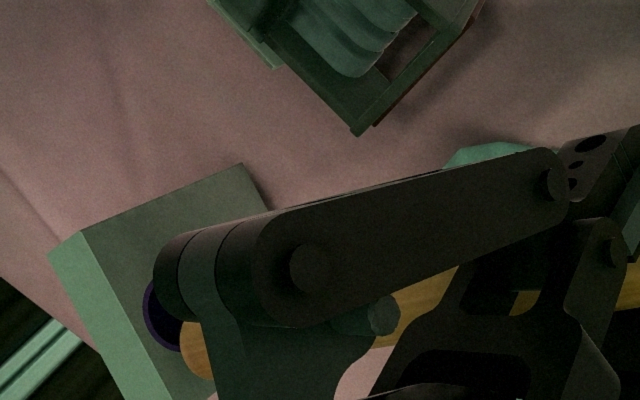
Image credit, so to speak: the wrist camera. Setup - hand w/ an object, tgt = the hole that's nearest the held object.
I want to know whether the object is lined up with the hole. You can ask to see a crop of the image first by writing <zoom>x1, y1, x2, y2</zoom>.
<zoom>90, 210, 280, 400</zoom>
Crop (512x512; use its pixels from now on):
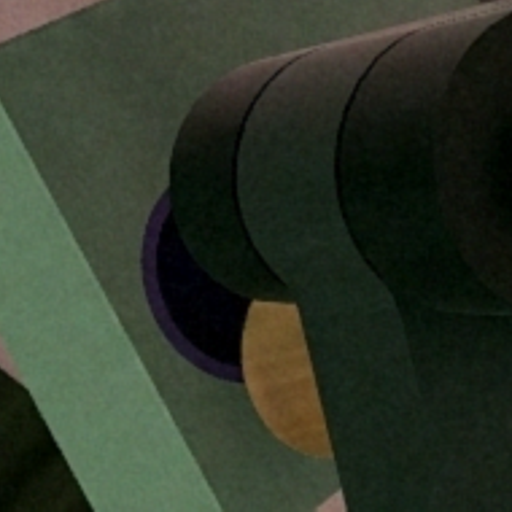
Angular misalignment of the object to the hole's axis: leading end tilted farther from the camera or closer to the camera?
Closer
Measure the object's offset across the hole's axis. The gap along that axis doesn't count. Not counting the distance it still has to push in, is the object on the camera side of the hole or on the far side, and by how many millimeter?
On the camera side, 3.7 mm.
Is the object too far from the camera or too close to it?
Too close to the camera, by 3.7 mm.
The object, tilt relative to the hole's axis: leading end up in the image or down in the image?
Up
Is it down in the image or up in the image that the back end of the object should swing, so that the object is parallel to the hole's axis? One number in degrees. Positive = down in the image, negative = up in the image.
-4
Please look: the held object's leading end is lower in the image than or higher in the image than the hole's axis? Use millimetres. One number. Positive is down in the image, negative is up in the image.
14.9
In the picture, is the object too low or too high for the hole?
It's too low in the picture.
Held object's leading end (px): (316, 356)
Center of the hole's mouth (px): (245, 268)
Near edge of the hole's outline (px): (162, 297)
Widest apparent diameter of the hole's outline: 196 px
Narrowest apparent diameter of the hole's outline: 167 px
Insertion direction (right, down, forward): [-0.68, 0.34, 0.65]
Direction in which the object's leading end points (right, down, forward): [-0.75, 0.29, 0.60]
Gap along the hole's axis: 14.7 mm
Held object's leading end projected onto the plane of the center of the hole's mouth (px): (257, 376)
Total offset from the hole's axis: 15.4 mm
